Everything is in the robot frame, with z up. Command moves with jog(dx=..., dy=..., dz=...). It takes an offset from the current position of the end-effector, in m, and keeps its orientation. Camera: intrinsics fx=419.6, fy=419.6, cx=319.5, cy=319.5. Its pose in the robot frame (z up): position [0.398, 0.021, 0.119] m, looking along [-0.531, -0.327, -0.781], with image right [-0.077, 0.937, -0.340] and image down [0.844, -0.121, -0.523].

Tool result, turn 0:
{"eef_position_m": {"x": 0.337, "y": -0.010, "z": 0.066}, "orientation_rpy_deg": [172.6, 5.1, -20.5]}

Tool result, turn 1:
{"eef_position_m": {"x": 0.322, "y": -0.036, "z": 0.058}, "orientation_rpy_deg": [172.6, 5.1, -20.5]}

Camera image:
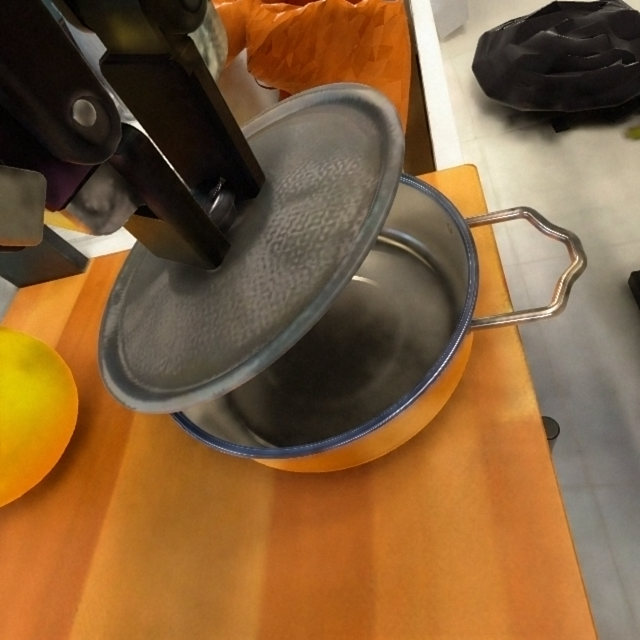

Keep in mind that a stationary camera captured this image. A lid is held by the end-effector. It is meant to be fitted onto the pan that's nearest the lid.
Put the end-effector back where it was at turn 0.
jog(dx=0.015, dy=0.026, dz=0.008)

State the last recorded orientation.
[172.6, 5.1, -20.5]

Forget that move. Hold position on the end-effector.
jog(dx=0.000, dy=0.000, dz=0.000)

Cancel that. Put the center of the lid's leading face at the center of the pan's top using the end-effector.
jog(dx=0.003, dy=0.010, dz=-0.020)
